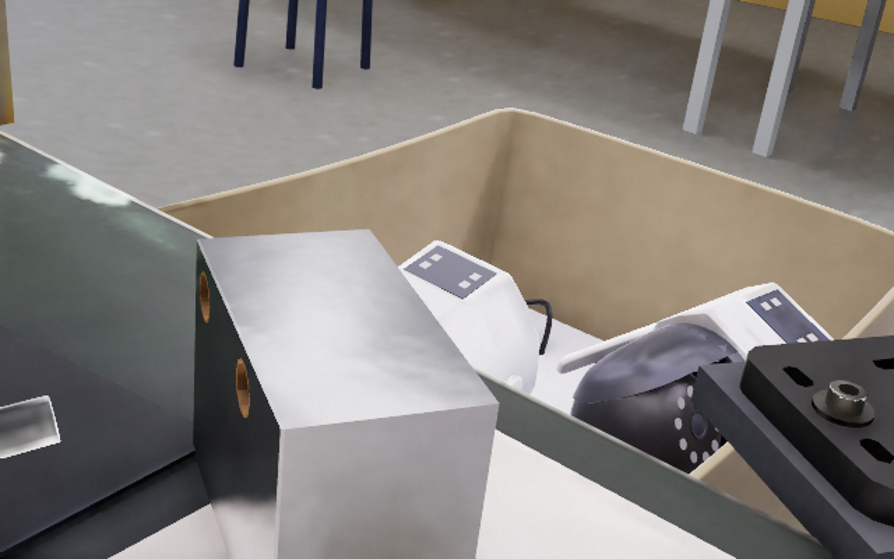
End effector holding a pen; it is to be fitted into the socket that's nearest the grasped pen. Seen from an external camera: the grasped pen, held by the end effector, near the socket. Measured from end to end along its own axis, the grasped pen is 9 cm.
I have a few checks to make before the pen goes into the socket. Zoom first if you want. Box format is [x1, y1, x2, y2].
[0, 159, 400, 559]
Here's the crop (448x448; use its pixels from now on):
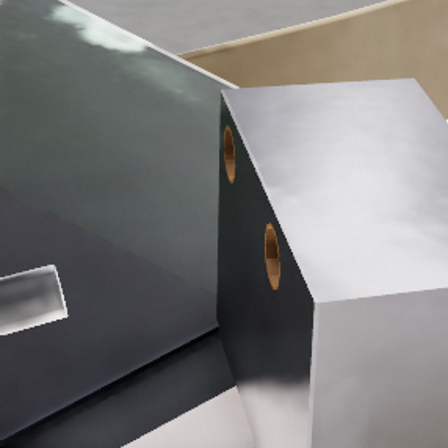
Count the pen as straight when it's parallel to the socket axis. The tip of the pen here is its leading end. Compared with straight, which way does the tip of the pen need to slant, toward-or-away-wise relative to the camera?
Away from the camera
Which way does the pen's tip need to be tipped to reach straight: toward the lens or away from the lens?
Away from the lens, by 6°.
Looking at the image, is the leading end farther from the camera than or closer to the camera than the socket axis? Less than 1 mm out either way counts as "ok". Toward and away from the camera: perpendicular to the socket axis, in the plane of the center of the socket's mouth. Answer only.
Farther
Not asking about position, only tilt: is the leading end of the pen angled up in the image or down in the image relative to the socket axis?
Up
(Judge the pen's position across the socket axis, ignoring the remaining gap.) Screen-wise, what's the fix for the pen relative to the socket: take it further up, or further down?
Take it further up on the screen.
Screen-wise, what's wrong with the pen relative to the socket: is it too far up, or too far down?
It's too far down on the screen.
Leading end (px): (60, 290)
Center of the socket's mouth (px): (272, 256)
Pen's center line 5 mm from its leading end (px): (30, 298)
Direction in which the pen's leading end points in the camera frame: [0.93, -0.24, 0.29]
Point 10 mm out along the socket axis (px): (215, 262)
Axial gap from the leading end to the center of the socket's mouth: 35.4 mm
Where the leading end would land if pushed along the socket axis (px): (266, 268)
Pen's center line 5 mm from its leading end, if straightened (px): (29, 293)
